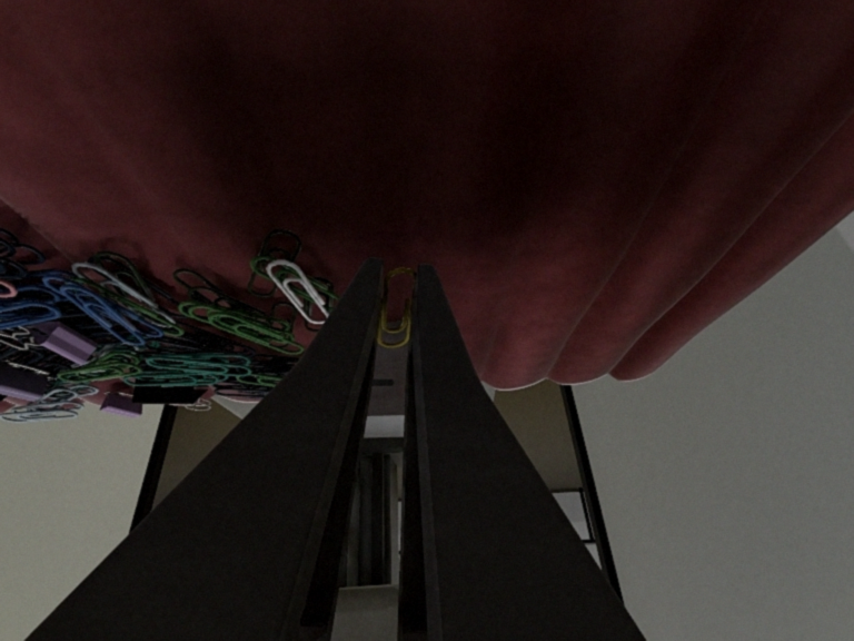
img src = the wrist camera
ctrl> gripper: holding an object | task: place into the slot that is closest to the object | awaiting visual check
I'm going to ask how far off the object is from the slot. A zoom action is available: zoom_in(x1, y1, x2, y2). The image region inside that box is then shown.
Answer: zoom_in(320, 250, 460, 390)
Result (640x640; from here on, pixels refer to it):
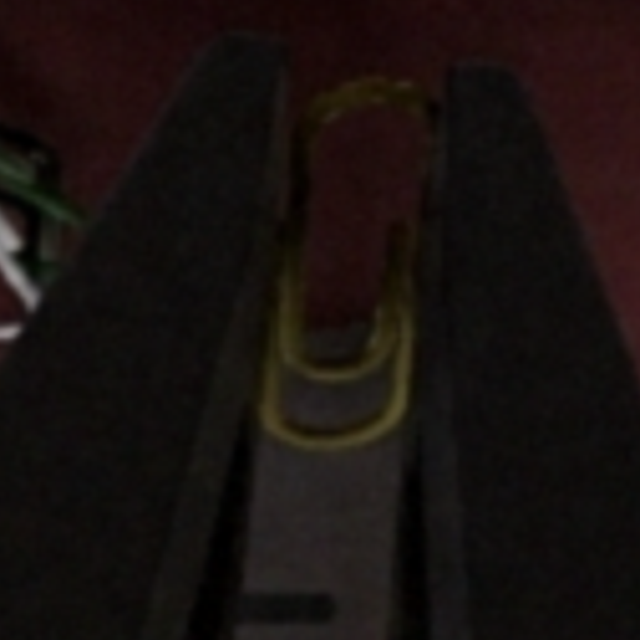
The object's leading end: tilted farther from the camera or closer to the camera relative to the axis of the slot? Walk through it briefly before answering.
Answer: If it were straight, the object would be seen about 27° from end-on
It's seen about 32° from end-on
Its tail end leans 32 - 27 = 5° farther from the camera, so its leading end points closer to the camera
Answer: closer
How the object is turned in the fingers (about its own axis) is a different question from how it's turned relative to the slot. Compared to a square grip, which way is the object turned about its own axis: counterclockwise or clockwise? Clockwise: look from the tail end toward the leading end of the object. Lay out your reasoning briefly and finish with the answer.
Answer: Across its leading end, its midline runs from [278, 446] to [382, 440]
Square in the fingers, that would run from [278, 438] to [382, 448]
So it's rolled about 10° counterclockwise
Answer: counterclockwise
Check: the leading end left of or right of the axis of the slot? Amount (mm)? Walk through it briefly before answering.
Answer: Leading end at [330, 443], slot at [265, 608]
Gap along the axis ≈ 23.7 mm
Pushed straight in, it lands at [319, 608]
Its miss has a component of 54.7 px right
Scale that way ≈ 15.23 px/mm
Offset = 54.7 / 15.23 = 3.6 mm
Answer: 3.6 mm right
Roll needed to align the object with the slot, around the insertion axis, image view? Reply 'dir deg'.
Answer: cw 5
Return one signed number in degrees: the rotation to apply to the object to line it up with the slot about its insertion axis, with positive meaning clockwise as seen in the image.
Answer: 5
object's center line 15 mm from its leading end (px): [345, 282]
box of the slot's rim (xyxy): [193, 592, 336, 624]
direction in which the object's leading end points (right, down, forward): [-0.12, 0.57, 0.81]
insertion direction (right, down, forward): [-0.10, 0.51, 0.85]
